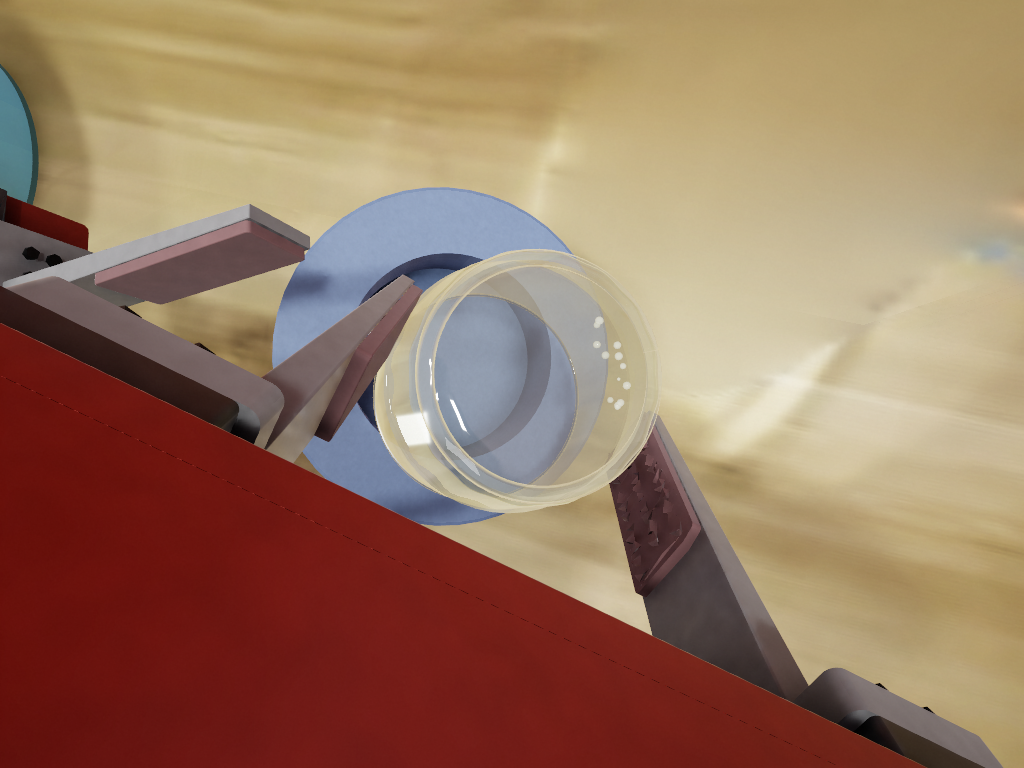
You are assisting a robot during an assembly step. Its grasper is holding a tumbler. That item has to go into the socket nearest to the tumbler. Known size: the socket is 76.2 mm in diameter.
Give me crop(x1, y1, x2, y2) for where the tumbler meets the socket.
crop(190, 90, 730, 630)
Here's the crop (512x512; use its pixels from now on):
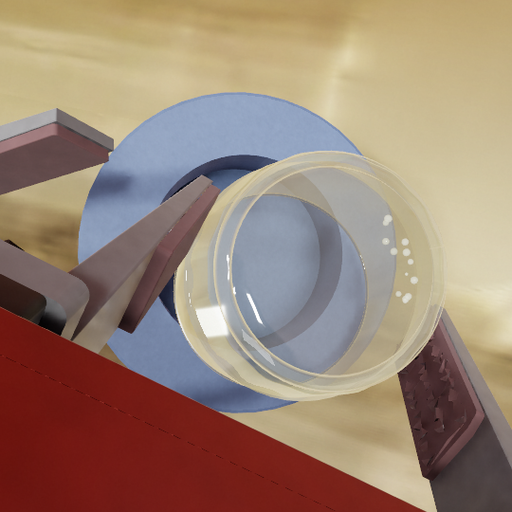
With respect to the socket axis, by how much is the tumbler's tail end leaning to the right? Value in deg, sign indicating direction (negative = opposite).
-2
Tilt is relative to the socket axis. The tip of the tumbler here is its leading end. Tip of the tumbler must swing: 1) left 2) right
1
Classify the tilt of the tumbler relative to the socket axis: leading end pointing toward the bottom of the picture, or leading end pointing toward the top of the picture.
Down
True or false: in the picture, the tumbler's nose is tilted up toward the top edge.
False
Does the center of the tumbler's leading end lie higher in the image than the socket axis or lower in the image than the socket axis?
Lower
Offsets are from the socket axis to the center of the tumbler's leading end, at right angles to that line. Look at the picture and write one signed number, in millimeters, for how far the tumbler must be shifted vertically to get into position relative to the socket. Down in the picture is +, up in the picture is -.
-14.1 mm
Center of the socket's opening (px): (249, 253)
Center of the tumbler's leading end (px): (274, 290)
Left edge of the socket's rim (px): (147, 252)
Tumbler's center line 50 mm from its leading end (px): (304, 280)
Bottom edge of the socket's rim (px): (249, 351)
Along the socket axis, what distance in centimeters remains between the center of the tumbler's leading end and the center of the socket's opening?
Unclear from nearly end-on: probably 0.00 to 2.20 cm. A look from the side would help.
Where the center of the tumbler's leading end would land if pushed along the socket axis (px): (269, 289)
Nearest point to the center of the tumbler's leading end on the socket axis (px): (254, 252)
